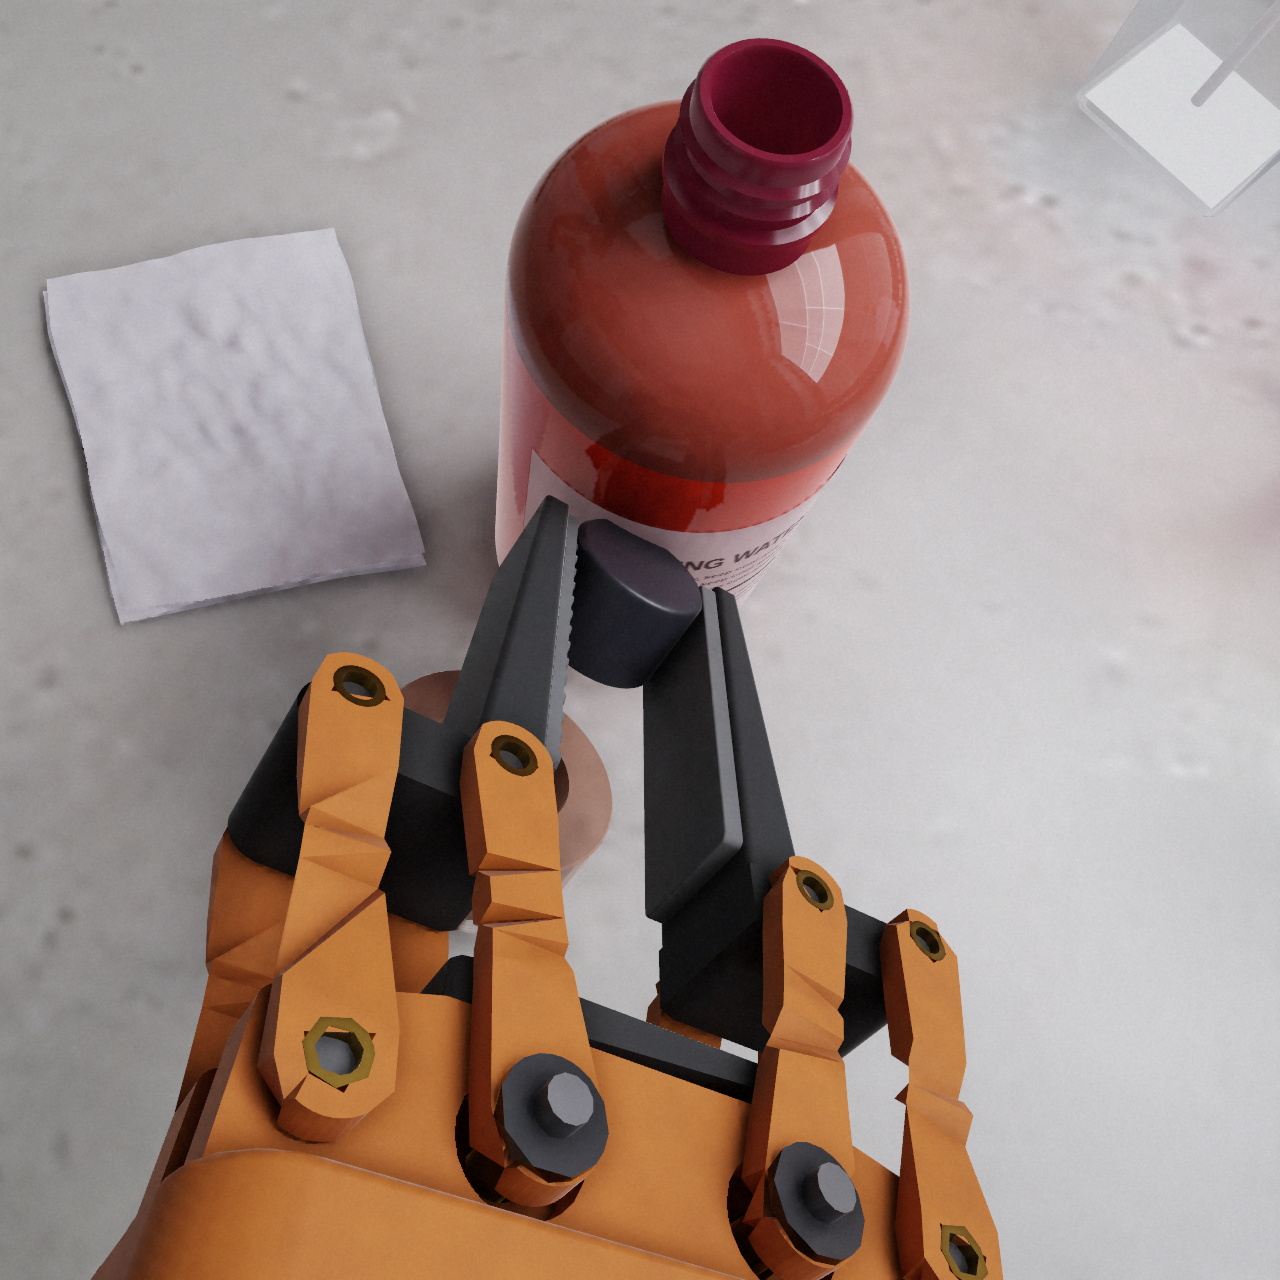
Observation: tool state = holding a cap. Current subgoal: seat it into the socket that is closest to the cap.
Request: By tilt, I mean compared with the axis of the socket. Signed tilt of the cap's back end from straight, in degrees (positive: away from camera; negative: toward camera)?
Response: +8°
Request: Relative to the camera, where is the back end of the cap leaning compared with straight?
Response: Away from the camera
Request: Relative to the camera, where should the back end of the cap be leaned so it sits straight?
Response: Toward the camera
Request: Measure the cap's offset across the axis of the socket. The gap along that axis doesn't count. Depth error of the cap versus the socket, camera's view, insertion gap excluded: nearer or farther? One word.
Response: farther
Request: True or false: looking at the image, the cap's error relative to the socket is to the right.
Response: True
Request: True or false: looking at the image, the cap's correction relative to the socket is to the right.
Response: False
